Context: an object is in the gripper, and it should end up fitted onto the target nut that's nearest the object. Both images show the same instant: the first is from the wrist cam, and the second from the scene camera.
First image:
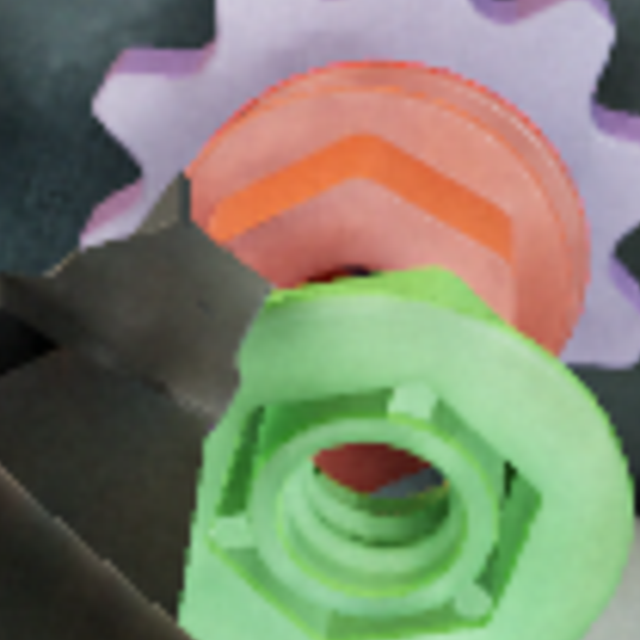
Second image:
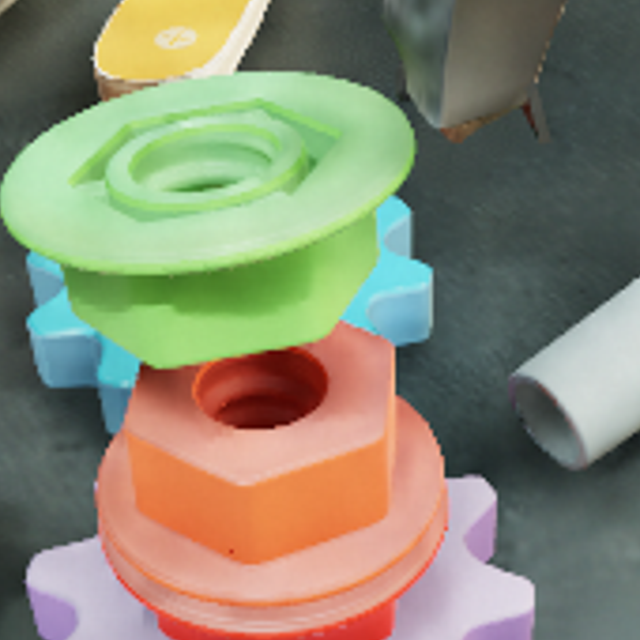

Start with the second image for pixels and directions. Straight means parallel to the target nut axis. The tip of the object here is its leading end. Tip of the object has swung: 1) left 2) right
2
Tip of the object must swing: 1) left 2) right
1
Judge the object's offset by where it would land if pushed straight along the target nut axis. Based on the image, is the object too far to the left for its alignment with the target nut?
Yes
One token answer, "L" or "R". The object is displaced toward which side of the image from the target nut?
L
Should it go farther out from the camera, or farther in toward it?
Farther out from the camera, 1.9 mm.
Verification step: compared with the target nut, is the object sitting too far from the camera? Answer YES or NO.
NO
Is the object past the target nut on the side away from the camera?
No
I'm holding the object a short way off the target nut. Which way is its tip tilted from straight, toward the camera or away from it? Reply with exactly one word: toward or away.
toward
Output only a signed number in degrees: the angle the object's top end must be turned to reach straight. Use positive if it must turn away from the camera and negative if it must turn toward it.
-6.9
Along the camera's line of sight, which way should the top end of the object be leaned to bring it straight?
Toward the camera
